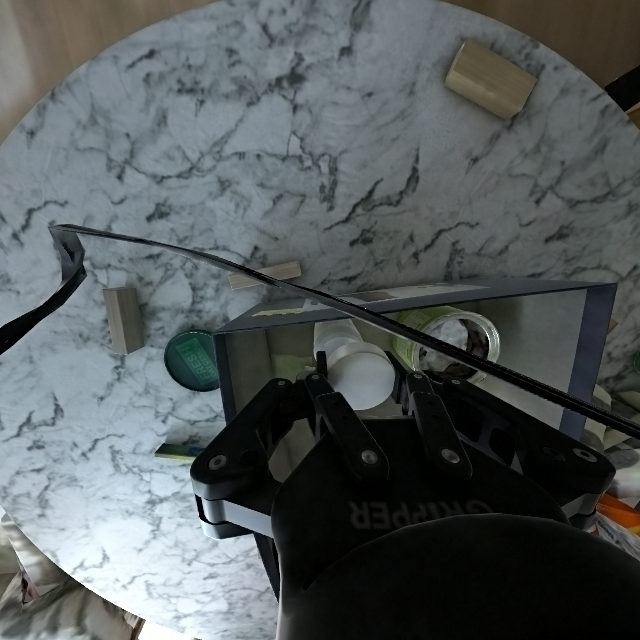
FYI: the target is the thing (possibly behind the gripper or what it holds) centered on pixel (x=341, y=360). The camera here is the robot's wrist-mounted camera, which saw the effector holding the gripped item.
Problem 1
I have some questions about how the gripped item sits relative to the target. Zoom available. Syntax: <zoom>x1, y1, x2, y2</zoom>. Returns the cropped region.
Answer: <zoom>300, 300, 430, 430</zoom>
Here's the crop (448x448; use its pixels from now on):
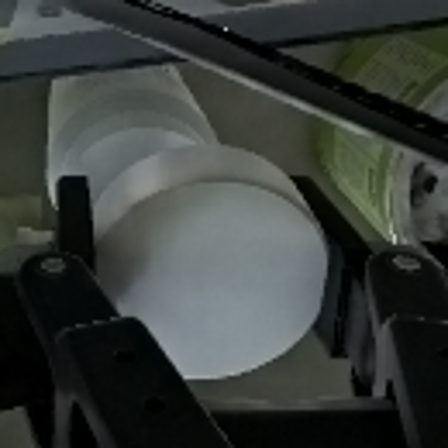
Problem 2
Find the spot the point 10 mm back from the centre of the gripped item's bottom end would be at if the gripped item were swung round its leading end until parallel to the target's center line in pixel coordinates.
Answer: [206, 271]
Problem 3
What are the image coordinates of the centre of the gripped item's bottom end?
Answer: [196, 245]
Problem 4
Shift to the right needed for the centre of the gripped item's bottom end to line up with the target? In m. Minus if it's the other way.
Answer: -0.0085
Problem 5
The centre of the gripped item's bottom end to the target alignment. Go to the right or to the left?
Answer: left
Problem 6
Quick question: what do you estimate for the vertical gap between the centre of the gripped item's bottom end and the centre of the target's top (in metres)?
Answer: 0.0233 m
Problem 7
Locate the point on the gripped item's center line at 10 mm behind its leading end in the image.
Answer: [206, 275]
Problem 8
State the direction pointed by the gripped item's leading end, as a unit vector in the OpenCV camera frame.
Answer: [-0.02, -0.36, 0.93]
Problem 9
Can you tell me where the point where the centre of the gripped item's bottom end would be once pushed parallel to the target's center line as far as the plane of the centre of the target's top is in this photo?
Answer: [178, 196]
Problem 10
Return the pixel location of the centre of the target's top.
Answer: [143, 207]
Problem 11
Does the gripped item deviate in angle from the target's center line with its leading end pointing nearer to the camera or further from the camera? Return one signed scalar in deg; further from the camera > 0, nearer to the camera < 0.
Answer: -6
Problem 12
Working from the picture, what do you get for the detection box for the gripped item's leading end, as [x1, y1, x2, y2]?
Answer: [83, 143, 309, 335]
